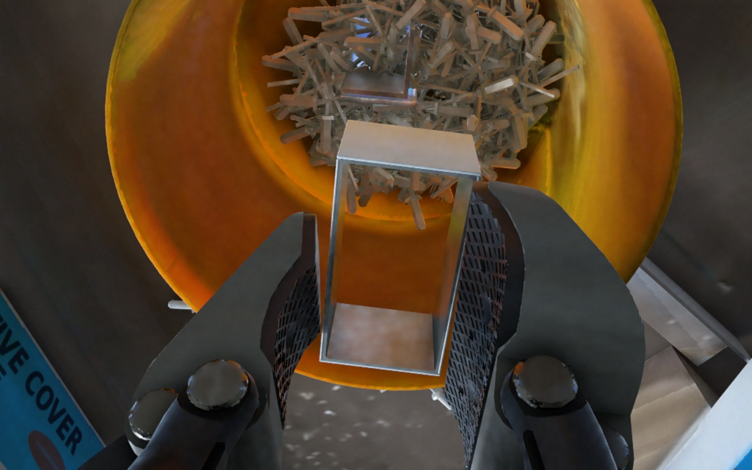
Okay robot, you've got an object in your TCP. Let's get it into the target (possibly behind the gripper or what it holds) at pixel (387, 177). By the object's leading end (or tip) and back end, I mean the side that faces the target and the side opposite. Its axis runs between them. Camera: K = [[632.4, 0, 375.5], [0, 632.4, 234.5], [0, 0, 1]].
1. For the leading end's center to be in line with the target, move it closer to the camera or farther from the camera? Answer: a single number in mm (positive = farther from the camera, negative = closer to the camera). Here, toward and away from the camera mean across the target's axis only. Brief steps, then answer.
Leading end at (395, 227), target at (387, 177)
Gap along the axis ≈ 1.2 mm
Pushed straight in, it lands at (396, 224)
Its miss has a component of 46.3 px farther from the camera
Scale that way ≈ 4.21 px/mm
Offset = 46.3 / 4.21 = 11.0 mm
Answer: -11.0
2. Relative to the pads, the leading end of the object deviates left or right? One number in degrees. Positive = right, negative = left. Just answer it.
-1
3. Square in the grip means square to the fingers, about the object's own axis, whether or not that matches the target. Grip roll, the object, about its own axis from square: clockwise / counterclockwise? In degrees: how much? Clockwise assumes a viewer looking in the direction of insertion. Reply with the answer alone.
5° clockwise
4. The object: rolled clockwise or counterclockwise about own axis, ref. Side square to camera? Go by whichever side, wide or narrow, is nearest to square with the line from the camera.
clockwise
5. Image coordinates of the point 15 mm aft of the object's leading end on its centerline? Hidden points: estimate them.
(393, 262)
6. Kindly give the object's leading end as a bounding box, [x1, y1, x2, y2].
[330, 119, 472, 319]
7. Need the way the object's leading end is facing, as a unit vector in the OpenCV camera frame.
[0.05, -0.47, 0.88]
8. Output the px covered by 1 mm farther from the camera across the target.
4.4
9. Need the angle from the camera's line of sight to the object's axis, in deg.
28
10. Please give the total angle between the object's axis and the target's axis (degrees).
1
